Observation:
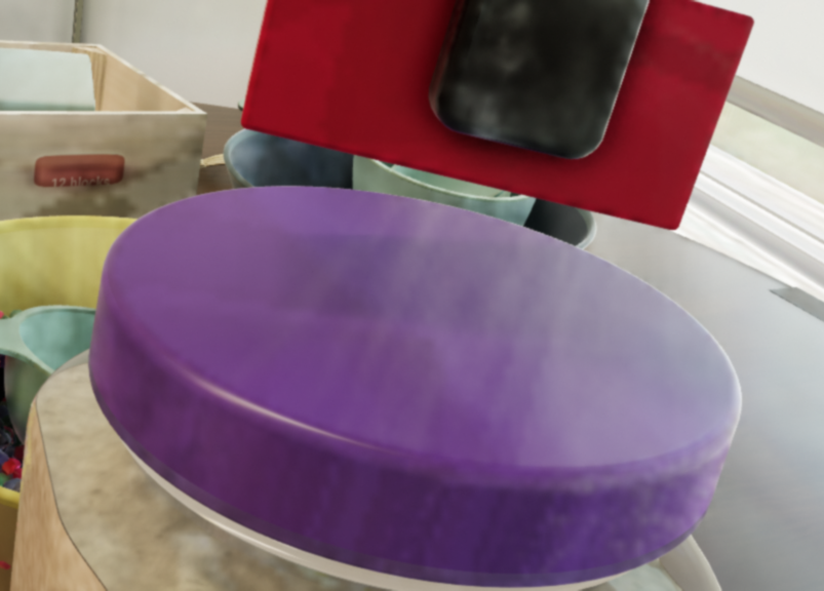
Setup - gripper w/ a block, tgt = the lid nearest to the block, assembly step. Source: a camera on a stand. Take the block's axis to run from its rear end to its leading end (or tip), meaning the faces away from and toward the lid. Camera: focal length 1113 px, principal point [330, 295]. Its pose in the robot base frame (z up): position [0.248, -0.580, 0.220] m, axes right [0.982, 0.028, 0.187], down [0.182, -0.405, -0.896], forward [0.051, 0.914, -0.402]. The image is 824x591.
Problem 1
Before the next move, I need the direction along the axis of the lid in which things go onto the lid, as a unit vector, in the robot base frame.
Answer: [0.00, 0.00, -1.00]
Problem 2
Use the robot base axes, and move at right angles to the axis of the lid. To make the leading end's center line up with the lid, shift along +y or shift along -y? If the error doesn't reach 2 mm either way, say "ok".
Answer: ok
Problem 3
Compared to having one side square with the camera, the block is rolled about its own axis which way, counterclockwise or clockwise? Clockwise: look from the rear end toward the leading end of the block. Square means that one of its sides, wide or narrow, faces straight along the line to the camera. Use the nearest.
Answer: Counterclockwise
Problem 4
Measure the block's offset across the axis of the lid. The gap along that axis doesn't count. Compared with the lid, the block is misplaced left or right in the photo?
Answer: Left
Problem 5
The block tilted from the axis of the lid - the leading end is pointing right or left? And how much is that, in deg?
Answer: Left, 3 degrees
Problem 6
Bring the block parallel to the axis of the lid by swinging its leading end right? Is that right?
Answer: Yes
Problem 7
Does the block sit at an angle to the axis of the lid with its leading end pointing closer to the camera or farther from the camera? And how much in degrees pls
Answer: Closer, 5 degrees
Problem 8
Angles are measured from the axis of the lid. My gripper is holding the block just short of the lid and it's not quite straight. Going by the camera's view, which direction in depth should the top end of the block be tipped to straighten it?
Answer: Toward the camera
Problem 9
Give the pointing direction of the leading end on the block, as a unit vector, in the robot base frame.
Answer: [-0.06, -0.08, -1.00]
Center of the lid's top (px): [426, 295]
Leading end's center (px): [449, 156]
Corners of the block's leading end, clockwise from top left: [246, 89], [617, 179], [679, 233], [239, 128]
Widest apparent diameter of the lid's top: 648 px
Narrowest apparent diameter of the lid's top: 255 px
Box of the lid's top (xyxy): [109, 183, 743, 474]
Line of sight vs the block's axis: 79 degrees
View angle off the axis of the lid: 67 degrees
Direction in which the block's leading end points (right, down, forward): [-0.24, 0.91, 0.33]
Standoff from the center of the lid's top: 21.7 mm
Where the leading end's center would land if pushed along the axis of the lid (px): [415, 295]
